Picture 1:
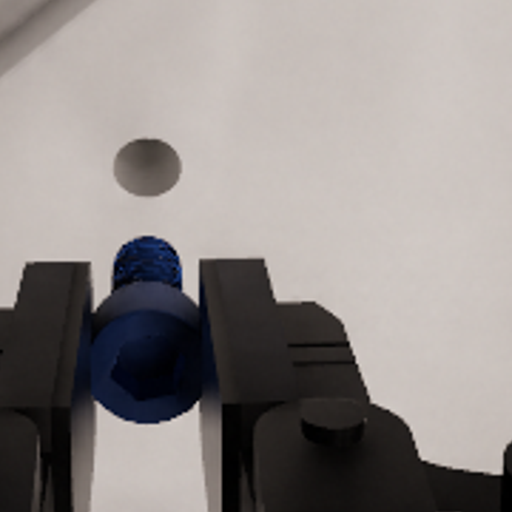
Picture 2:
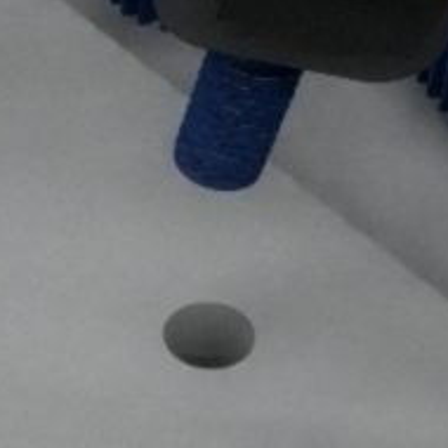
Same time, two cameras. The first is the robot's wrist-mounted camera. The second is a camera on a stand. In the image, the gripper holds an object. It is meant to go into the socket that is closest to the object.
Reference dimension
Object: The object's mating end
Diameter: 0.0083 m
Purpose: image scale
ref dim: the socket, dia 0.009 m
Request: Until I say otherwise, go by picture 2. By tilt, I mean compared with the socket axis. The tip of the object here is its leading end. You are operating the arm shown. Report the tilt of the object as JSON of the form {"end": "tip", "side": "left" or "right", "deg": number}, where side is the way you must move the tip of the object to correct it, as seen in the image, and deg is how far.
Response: {"end": "tip", "side": "right", "deg": 12.5}

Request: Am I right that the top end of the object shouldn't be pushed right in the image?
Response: Yes
